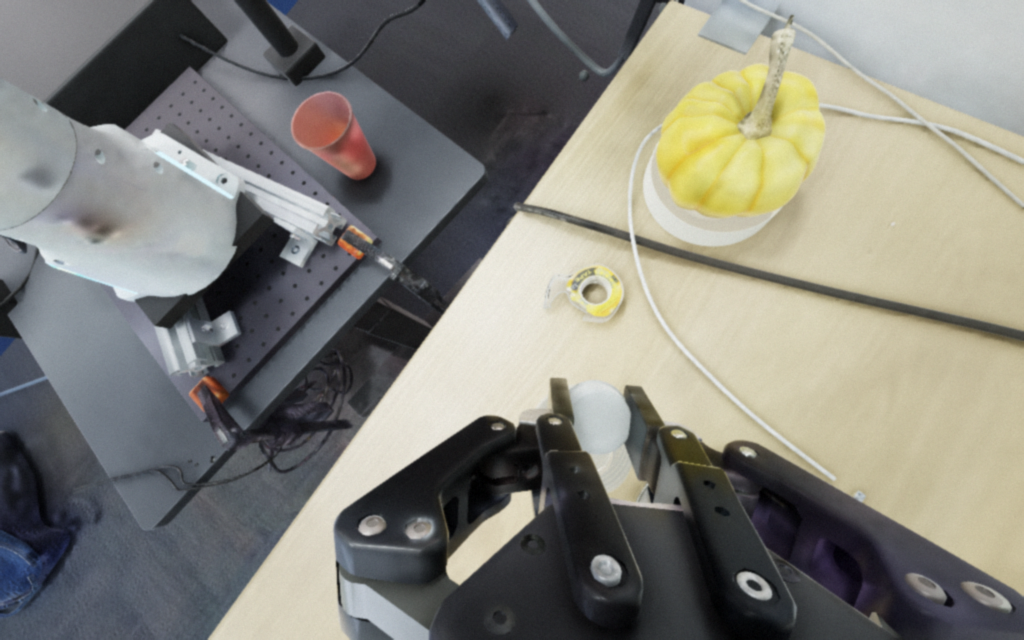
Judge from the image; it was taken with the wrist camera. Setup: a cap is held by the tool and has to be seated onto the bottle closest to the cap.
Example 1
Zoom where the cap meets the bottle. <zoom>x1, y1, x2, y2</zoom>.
<zoom>490, 280, 730, 520</zoom>
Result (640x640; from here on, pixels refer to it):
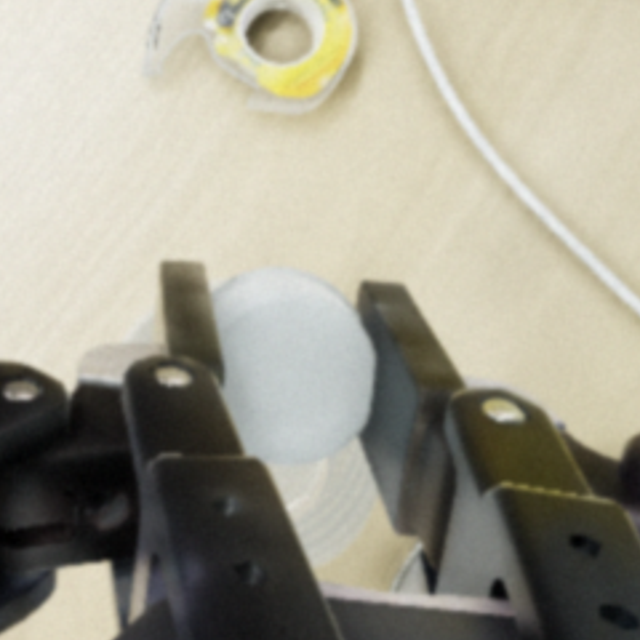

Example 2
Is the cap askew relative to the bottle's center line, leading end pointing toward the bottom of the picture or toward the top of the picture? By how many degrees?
Up, 14 degrees

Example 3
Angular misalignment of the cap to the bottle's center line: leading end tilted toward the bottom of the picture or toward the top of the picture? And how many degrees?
Up, 14 degrees

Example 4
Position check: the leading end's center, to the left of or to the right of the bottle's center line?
Right

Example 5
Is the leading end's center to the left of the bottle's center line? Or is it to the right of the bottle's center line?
Right

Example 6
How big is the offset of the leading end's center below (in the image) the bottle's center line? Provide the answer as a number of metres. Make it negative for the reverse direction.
-0.0173

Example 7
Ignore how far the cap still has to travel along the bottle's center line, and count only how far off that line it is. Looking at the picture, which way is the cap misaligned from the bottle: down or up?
Up

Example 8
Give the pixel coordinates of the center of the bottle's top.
(252, 448)

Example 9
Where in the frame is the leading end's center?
(276, 355)

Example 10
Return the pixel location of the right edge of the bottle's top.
(324, 449)

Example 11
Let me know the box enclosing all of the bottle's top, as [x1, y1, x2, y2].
[182, 376, 323, 523]

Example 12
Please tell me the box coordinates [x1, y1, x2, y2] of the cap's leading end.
[185, 266, 368, 444]

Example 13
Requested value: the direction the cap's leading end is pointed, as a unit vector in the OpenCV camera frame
[0.06, -0.05, 1.00]

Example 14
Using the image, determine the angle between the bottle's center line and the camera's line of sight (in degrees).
8 degrees

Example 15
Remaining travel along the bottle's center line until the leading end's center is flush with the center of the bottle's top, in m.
Unclear when looking along the axis: probably 0.0160 to 0.0370 m. A side view would settle it.

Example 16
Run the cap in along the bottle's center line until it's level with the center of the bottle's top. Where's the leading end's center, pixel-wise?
(267, 350)

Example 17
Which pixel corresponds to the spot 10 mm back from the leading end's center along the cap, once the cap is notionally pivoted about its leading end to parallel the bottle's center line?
(281, 358)

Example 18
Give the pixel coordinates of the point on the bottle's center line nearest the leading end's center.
(258, 467)
